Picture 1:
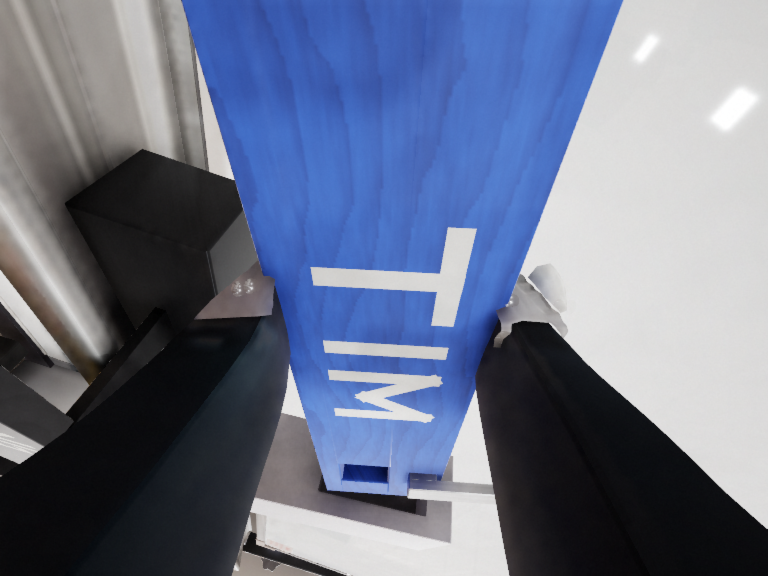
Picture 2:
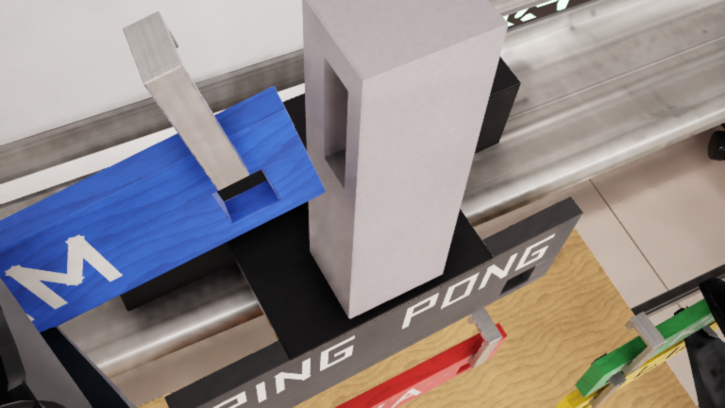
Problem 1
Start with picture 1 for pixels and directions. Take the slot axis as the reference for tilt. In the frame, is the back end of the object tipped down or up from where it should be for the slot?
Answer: up
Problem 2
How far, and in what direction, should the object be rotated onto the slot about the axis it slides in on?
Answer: 5 degrees clockwise
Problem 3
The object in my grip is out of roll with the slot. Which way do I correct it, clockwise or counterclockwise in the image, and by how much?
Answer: Clockwise, by 5°.
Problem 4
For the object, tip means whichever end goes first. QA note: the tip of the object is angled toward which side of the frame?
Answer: Right
